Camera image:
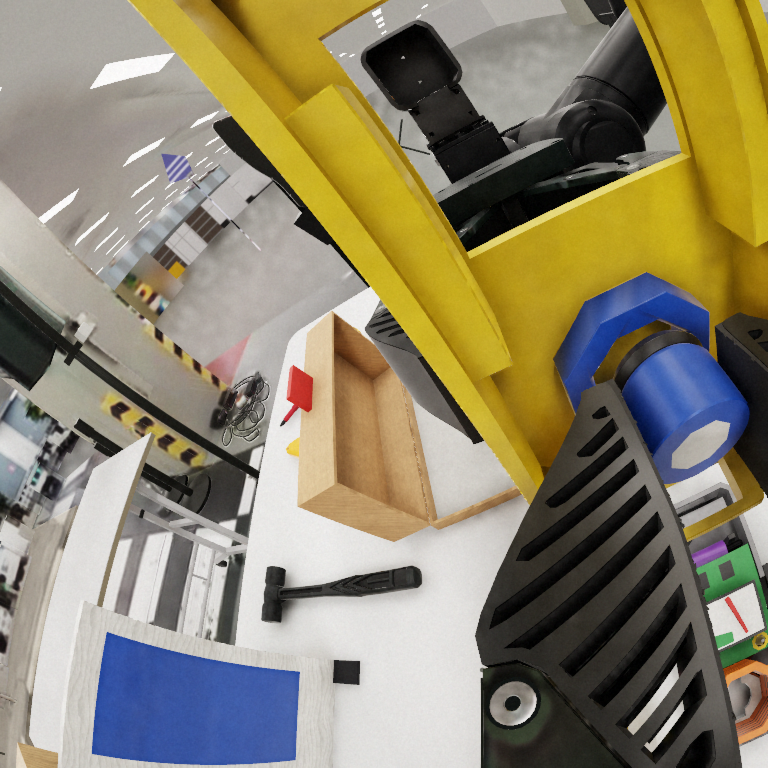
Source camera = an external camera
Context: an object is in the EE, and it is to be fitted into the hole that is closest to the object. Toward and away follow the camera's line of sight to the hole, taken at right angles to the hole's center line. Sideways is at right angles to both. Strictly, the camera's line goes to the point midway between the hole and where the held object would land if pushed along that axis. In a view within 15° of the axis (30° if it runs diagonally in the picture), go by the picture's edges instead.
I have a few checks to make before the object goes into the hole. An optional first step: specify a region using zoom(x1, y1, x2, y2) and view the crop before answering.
zoom(448, 260, 768, 580)
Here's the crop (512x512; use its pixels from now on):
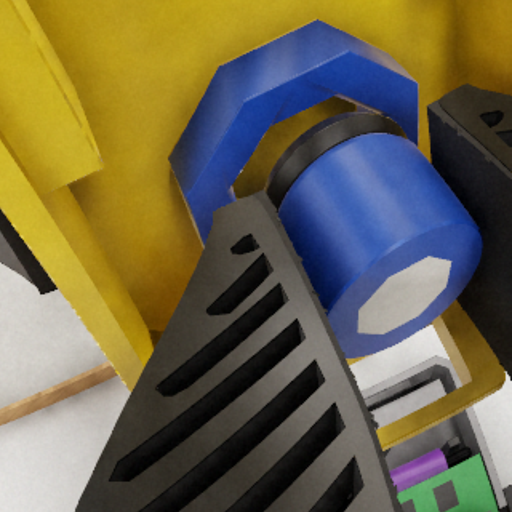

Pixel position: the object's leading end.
[329, 175]

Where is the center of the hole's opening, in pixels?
[314, 179]

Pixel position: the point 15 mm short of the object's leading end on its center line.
[386, 266]

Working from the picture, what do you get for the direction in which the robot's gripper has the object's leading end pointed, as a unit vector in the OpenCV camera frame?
[0.01, -0.67, 0.74]

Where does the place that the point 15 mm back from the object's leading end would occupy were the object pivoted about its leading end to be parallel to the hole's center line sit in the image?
[386, 266]

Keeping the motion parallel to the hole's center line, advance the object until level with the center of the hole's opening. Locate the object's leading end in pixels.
[313, 153]

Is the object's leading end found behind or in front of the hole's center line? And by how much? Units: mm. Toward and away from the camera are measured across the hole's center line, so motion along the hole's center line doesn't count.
in front, 4.4 mm

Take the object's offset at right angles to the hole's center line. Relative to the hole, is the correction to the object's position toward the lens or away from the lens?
Away from the lens
